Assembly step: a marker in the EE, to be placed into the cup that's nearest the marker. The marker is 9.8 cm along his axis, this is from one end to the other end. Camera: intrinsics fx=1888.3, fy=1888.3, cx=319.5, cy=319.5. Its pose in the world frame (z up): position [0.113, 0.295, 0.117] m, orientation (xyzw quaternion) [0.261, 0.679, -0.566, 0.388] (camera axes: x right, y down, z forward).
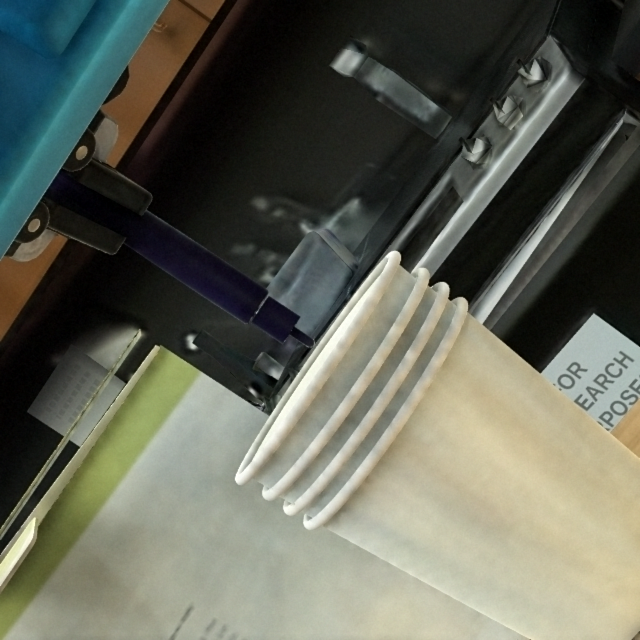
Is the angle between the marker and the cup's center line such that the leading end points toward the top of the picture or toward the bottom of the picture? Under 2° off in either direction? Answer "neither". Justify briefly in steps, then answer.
Leading end at (314, 345)
50 mm back along its center line: (165, 247)
If it were straight, that would be at (167, 244)
The difference has a component of 2.9 px toward the bottom of the picture
At about 3.56 px/mm, that's 2.9 / 3.56 = 0.8 mm
Its rear end leans asin(0.8 / 50) = 1° that way, so its leading end points toward the top of the picture
Answer: neither
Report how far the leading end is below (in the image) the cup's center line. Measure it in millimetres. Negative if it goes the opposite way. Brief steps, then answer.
Leading end at (314, 345), cup at (314, 365)
Gap along the axis ≈ 3.3 mm
Pushed straight in, it lands at (323, 351)
Its miss has a component of 16.0 px toward the top of the picture
Scale that way ≈ 3.55 px/mm
Offset = 16.0 / 3.55 = 4.5 mm
Answer: -4.5
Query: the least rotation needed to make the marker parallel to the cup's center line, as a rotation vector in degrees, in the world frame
[-3, -2, 0]
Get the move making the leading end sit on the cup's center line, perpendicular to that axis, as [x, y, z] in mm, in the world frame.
[4.3, 1.3, 0.0]
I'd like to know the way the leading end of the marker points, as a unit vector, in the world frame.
[-0.03, 0.05, -1.00]
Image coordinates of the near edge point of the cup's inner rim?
(322, 371)
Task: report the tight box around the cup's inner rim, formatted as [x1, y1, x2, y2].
[240, 257, 388, 472]
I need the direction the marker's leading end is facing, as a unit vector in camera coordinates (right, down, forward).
[0.83, 0.55, 0.00]
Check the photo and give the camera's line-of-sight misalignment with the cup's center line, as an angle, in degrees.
86°
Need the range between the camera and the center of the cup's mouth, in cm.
53.1 cm
